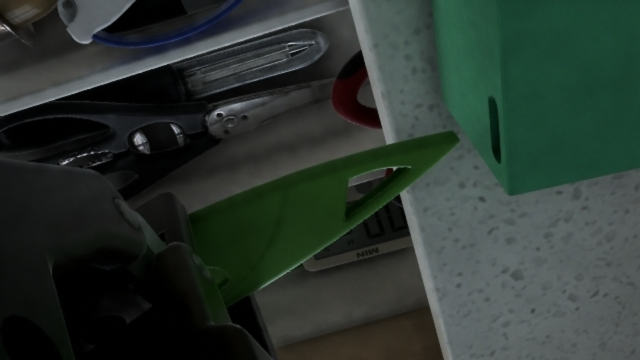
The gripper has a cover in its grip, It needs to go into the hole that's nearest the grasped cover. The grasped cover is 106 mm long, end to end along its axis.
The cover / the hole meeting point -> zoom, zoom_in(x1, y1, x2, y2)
zoom_in(250, 0, 600, 350)
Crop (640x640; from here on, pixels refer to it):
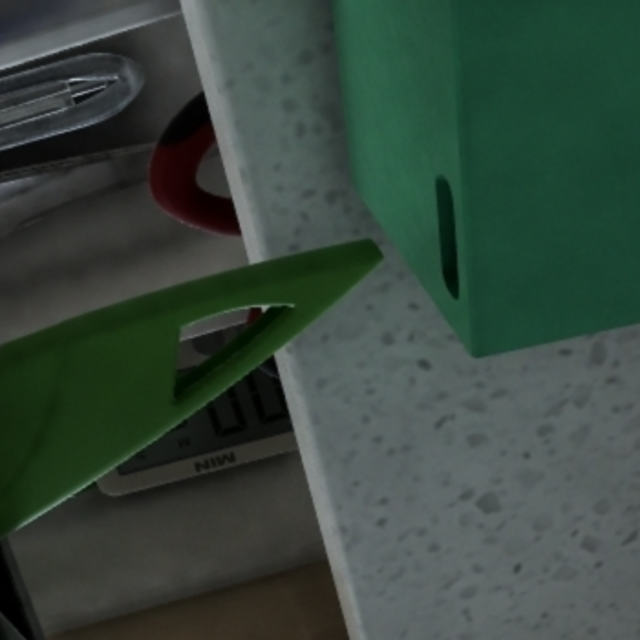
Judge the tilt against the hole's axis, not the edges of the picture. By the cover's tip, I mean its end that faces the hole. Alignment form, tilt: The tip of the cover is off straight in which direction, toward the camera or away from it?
The tip is off straight by 3° toward the camera.
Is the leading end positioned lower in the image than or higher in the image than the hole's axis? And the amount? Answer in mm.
0 mm
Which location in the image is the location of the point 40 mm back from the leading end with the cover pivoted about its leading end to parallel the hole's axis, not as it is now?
[51, 320]
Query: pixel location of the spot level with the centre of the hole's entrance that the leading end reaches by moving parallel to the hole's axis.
[440, 234]
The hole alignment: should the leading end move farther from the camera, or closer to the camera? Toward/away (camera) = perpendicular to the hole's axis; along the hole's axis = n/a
closer
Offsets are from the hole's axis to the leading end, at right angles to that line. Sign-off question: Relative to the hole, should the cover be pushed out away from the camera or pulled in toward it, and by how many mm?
In toward the camera, 3 mm
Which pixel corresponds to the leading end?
[378, 248]
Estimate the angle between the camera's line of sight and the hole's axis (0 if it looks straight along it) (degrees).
75°
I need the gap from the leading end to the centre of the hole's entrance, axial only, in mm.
8 mm
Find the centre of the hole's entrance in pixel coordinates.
[447, 237]
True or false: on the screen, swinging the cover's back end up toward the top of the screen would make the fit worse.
False
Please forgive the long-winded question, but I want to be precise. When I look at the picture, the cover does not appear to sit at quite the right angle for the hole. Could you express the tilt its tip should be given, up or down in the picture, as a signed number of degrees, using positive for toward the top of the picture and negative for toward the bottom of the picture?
-14°
